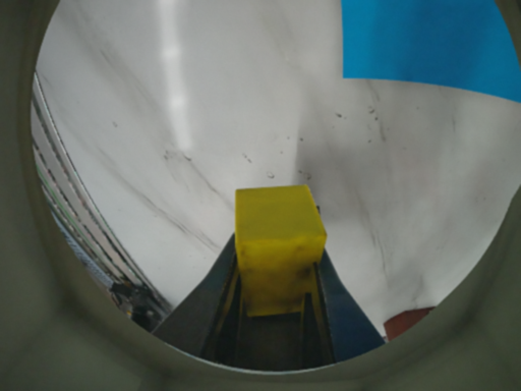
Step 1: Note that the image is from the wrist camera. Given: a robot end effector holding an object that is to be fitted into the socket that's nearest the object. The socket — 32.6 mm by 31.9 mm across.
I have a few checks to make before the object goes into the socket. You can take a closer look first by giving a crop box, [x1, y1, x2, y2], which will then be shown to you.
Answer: [200, 180, 370, 350]
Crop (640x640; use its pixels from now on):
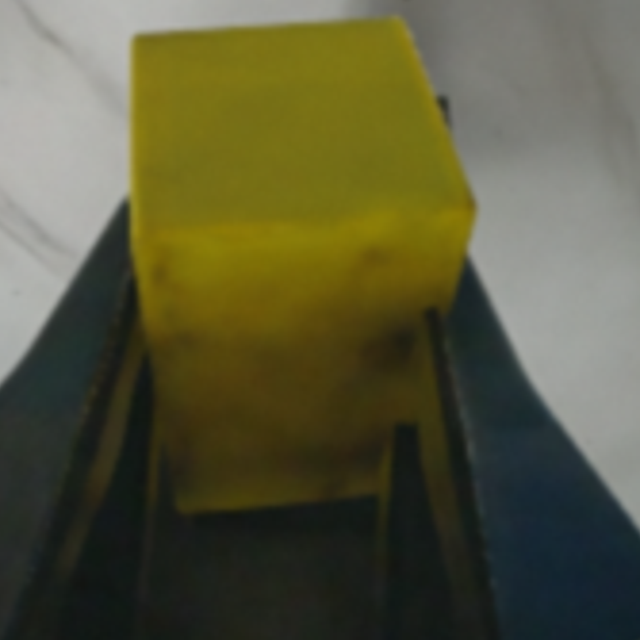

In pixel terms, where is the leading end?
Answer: [275, 415]

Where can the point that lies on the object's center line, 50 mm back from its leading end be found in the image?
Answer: [285, 168]

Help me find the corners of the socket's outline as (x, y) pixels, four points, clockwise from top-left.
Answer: [202, 333], [409, 339], [415, 534], [184, 527]

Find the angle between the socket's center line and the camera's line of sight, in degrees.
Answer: 21°

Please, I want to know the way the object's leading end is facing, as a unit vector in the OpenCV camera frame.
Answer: [0.02, 0.79, 0.61]

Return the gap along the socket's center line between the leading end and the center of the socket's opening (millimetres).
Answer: 6.9 mm

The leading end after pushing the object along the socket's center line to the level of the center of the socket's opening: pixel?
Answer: [274, 431]

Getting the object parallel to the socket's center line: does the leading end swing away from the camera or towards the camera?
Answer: Away

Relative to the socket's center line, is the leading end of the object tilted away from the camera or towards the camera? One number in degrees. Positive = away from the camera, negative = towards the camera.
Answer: -7

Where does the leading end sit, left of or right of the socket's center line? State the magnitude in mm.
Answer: Left, 4.4 mm

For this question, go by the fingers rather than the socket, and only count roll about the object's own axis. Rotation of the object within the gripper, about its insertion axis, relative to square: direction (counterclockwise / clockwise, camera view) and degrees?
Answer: counterclockwise, 9°

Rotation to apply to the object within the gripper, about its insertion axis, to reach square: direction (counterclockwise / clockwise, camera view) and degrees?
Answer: clockwise, 9°

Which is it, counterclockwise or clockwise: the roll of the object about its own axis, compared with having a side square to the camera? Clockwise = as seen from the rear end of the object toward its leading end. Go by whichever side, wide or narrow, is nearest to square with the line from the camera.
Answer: Counterclockwise

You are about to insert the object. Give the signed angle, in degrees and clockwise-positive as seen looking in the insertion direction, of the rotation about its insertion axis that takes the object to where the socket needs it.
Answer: +9°

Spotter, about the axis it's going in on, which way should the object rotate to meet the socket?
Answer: Clockwise

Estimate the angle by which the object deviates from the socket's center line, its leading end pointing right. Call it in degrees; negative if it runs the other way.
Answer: 1

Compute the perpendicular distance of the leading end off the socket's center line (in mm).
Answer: 4.4 mm
